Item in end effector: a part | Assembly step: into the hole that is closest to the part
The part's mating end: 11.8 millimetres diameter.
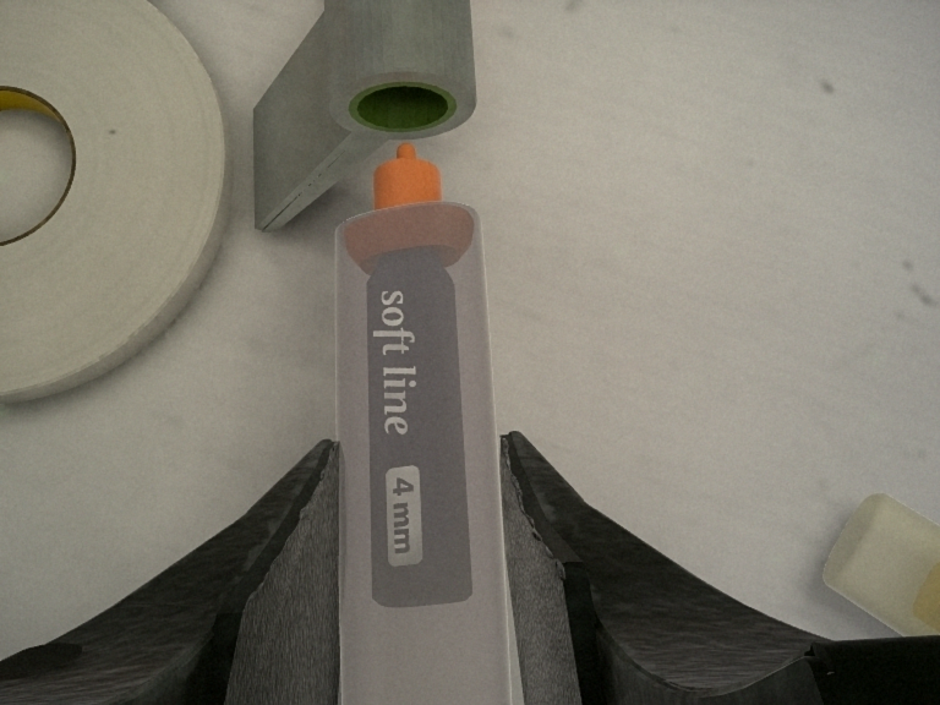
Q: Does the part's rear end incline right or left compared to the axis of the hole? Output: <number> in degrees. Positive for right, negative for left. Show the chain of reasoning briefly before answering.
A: Leading end at (405, 144)
50 mm back along its center line: (416, 412)
If it were straight, that would be at (420, 426)
The difference has a component of 3.3 px left
At about 6.24 px/mm, that's 3.3 / 6.24 = 0.5 mm
Its rear end leans asin(0.5 / 50) = 1° that way, so its leading end points right
=> -1
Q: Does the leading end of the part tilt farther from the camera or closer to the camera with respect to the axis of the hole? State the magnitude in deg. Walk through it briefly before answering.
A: If it were straight, the part would be seen about 65° from end-on
It's seen about 55° from end-on
Its rear end leans 65 - 55 = 10° closer to the camera, so its leading end points farther from the camera
=> 10° farther
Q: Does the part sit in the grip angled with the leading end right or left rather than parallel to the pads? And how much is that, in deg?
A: 0°
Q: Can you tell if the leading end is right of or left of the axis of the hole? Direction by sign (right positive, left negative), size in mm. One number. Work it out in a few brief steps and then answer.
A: Leading end at (405, 144), hole at (402, 108)
Gap along the axis ≈ 6.8 mm
Pushed straight in, it lands at (404, 109)
Its miss has a component of 1.2 px right
Scale that way ≈ 5.64 px/mm
Offset = 1.2 / 5.64 = 0.2 mm
=> 0.2
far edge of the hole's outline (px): (403, 128)
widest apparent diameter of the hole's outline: 90 px
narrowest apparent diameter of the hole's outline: 42 px
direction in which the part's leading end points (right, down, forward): [-0.06, -0.92, 0.39]
